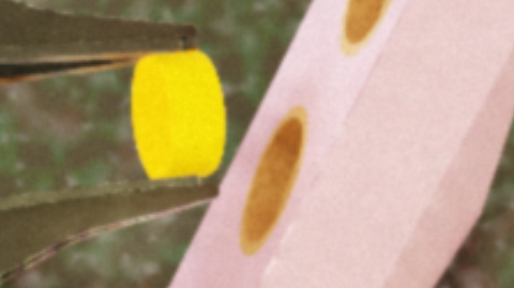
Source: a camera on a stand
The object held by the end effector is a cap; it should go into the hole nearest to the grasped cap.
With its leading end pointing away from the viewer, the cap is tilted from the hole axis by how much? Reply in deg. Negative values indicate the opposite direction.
8

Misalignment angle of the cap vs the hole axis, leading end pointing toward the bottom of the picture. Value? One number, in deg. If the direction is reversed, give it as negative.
-24

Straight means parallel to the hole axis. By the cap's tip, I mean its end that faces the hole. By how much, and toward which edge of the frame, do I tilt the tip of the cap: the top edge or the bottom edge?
24° toward the bottom edge
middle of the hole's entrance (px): (273, 180)
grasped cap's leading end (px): (205, 112)
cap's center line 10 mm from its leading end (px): (163, 116)
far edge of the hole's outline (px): (257, 173)
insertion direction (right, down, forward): [0.91, 0.34, 0.24]
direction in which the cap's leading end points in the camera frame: [0.93, -0.09, 0.34]
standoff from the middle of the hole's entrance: 20.1 mm
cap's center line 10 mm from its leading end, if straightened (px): (164, 97)
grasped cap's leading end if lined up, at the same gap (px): (192, 150)
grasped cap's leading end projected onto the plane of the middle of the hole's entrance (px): (285, 142)
